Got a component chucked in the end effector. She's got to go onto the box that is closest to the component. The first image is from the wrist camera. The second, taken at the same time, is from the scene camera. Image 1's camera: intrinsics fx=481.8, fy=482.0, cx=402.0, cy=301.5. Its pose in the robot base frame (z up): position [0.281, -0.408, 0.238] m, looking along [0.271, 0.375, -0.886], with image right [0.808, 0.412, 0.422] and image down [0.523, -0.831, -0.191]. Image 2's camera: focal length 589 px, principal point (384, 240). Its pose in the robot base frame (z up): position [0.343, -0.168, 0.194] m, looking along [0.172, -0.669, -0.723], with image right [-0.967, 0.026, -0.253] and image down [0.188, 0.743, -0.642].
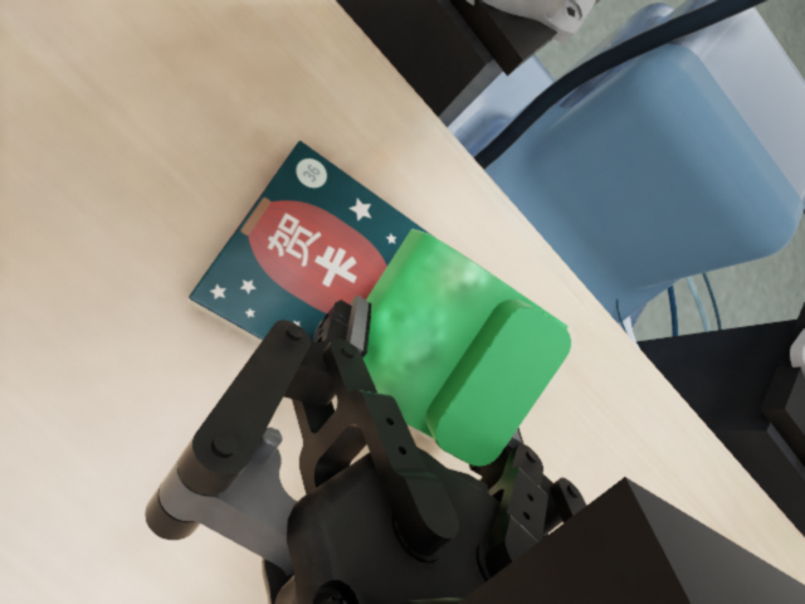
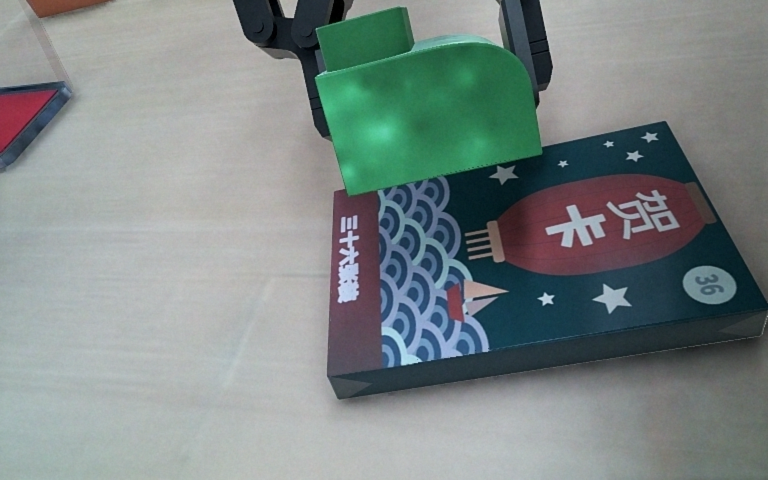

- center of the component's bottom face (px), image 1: (431, 327)
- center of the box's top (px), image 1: (377, 295)
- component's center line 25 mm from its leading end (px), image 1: (447, 344)
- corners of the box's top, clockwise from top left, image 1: (298, 137), (517, 293), (455, 450), (186, 297)
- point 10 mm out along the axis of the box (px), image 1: (385, 290)
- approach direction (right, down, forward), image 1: [-0.42, 0.19, 0.89]
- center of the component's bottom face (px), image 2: (441, 154)
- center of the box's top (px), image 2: (510, 237)
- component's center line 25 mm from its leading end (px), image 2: (426, 85)
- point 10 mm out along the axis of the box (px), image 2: (507, 220)
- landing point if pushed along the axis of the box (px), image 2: (457, 220)
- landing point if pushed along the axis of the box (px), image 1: (396, 338)

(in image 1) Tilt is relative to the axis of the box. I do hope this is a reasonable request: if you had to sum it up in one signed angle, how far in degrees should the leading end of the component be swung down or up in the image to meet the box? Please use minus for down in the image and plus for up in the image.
-16°

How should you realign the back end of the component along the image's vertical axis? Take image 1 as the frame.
Tilt it up

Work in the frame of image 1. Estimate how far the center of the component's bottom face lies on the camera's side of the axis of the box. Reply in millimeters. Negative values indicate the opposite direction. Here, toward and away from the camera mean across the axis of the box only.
-0.5

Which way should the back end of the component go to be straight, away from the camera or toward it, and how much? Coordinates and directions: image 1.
Away from the camera, 22 degrees.

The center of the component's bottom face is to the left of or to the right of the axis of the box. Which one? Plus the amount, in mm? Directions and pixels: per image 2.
18.9 mm left
